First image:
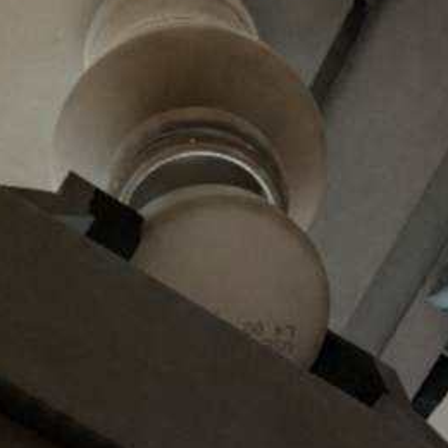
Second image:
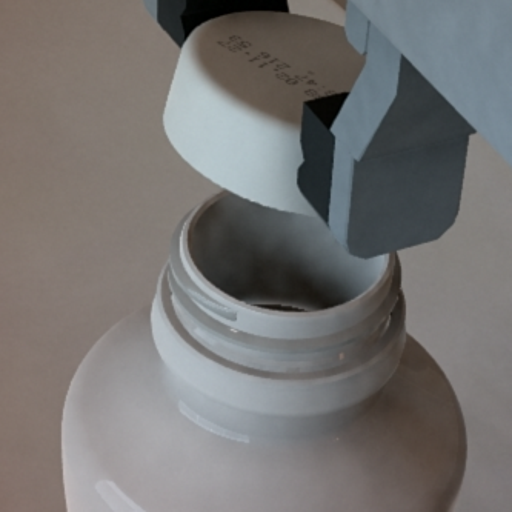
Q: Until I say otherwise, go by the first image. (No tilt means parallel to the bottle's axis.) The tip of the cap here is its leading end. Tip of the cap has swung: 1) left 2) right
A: 1
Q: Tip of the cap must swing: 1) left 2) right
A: 2
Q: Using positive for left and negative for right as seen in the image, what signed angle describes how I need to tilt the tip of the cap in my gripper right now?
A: -5°
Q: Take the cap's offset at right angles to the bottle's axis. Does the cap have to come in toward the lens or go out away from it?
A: in
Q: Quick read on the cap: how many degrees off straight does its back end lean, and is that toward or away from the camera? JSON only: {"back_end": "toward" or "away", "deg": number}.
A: {"back_end": "toward", "deg": 12}
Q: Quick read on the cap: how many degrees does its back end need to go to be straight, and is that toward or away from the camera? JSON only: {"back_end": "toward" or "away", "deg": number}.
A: {"back_end": "away", "deg": 12}
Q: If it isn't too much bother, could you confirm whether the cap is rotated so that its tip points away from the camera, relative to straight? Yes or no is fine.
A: Yes
